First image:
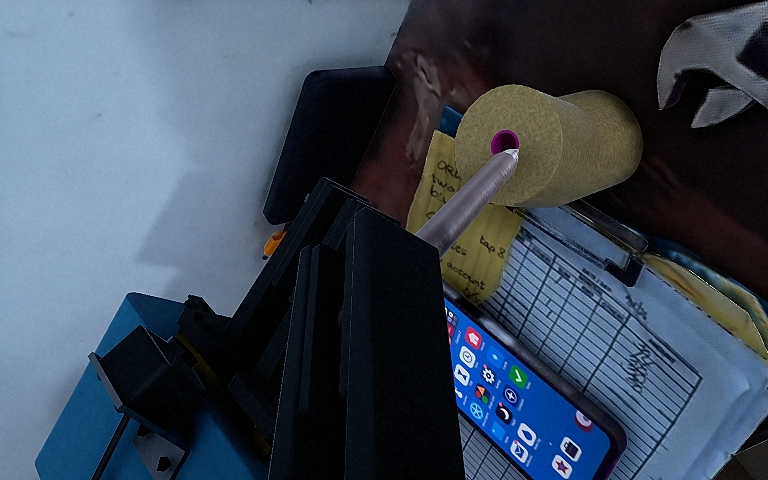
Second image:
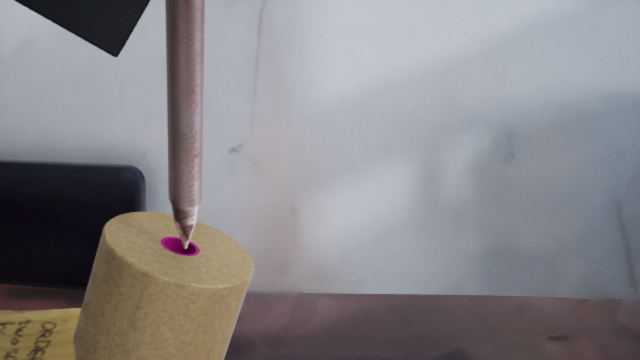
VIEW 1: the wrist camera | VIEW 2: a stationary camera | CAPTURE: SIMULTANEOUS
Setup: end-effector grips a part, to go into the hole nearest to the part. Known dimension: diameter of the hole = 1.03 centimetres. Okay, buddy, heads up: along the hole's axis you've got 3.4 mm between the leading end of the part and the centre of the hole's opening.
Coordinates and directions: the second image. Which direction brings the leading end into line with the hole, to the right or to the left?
Left
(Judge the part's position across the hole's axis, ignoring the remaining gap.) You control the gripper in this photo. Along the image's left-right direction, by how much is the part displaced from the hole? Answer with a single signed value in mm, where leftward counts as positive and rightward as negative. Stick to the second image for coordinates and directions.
-1.7 mm
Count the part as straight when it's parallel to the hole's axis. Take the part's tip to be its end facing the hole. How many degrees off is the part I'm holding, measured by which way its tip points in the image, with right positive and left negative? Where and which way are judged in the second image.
12.1°
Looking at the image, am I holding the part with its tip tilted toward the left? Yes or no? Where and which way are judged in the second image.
No
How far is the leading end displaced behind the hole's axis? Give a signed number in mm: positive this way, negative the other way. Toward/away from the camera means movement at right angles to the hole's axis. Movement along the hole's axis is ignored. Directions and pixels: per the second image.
-7.8
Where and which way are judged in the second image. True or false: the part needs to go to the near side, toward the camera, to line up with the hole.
False
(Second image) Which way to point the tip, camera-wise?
Toward the camera.
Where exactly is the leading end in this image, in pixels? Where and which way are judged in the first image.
(517, 149)
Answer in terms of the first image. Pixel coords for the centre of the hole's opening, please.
(504, 145)
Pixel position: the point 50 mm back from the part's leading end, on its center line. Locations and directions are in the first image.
(480, 190)
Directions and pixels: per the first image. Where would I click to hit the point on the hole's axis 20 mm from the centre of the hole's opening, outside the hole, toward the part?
(479, 140)
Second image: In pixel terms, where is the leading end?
(185, 247)
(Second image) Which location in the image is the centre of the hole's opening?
(180, 246)
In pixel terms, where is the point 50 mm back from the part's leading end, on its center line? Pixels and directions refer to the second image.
(185, 117)
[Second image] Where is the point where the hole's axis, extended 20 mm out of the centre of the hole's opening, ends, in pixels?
(197, 190)
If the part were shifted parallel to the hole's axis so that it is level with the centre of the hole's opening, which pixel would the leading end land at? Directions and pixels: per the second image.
(182, 257)
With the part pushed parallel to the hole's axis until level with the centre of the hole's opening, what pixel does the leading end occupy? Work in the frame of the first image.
(521, 150)
